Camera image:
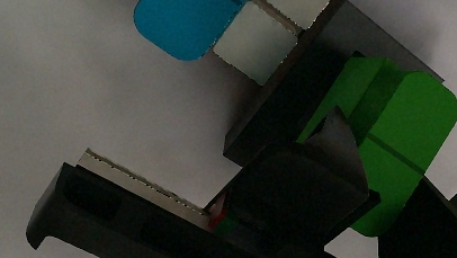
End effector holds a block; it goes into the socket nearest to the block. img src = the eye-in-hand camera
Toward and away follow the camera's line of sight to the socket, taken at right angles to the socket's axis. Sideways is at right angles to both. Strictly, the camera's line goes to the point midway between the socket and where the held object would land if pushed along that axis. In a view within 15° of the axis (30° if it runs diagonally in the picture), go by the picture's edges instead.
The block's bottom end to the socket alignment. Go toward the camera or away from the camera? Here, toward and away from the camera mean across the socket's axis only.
away
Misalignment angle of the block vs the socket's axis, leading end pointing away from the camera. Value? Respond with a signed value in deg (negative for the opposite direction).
9
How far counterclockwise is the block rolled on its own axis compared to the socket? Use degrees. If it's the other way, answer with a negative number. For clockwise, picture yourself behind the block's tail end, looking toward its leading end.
1
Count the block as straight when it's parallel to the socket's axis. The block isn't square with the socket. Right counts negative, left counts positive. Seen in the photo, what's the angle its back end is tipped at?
-16°
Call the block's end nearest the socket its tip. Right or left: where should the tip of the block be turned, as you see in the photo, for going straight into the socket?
right
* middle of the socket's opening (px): (339, 123)
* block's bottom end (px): (339, 130)
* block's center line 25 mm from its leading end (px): (360, 139)
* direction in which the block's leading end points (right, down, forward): [-0.34, -0.13, 0.93]
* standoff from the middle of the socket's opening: 12.3 mm
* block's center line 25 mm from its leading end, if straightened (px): (348, 154)
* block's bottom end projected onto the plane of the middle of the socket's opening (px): (335, 120)
